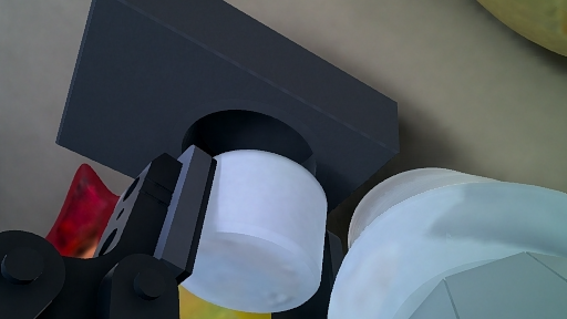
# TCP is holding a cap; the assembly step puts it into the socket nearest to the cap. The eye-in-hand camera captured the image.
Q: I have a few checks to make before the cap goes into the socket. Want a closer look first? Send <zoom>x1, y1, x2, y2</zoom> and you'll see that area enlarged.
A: <zoom>140, 29, 430, 319</zoom>
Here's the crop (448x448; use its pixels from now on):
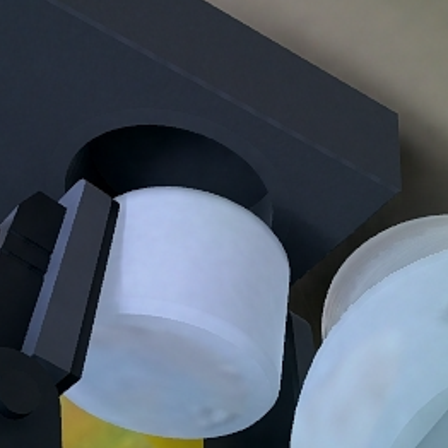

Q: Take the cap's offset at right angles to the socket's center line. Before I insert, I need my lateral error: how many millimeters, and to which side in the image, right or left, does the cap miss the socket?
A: 5.4 mm, right

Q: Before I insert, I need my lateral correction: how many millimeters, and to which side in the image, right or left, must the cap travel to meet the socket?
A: 5.4 mm, left

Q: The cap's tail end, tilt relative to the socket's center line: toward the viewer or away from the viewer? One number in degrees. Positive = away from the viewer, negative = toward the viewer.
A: -0.2

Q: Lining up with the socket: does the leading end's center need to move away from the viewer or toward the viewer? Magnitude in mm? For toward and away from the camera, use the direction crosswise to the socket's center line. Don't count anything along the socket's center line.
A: toward, 2.6 mm

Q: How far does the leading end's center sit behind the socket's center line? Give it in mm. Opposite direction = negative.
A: 2.6
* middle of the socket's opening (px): (167, 207)
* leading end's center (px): (184, 259)
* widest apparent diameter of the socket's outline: 211 px
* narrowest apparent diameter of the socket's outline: 144 px
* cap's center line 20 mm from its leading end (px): (162, 355)
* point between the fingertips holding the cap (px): (165, 305)
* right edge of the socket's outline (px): (269, 233)
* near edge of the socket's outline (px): (186, 129)
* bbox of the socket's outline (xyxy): [65, 125, 271, 274]
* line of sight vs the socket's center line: 47.3°
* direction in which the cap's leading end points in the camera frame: [0.14, -0.70, 0.70]
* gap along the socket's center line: 8.8 mm
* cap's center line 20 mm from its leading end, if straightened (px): (162, 356)
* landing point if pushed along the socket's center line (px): (193, 224)
